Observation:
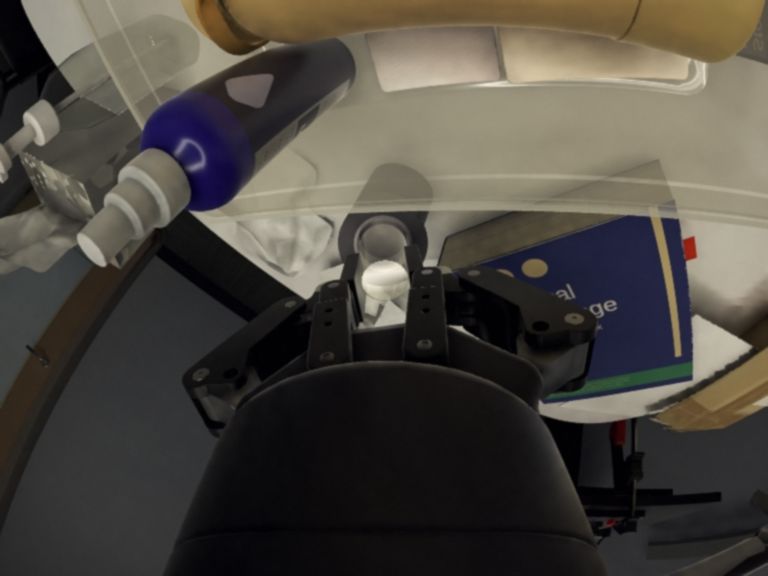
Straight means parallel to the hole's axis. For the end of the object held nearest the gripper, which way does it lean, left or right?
right

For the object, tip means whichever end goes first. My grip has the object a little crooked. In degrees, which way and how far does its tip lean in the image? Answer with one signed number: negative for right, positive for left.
2°

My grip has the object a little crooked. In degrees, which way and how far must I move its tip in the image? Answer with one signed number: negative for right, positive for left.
-2°

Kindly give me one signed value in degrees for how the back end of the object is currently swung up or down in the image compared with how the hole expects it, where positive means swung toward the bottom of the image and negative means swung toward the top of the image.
+11°

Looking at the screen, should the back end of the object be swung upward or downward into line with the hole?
upward
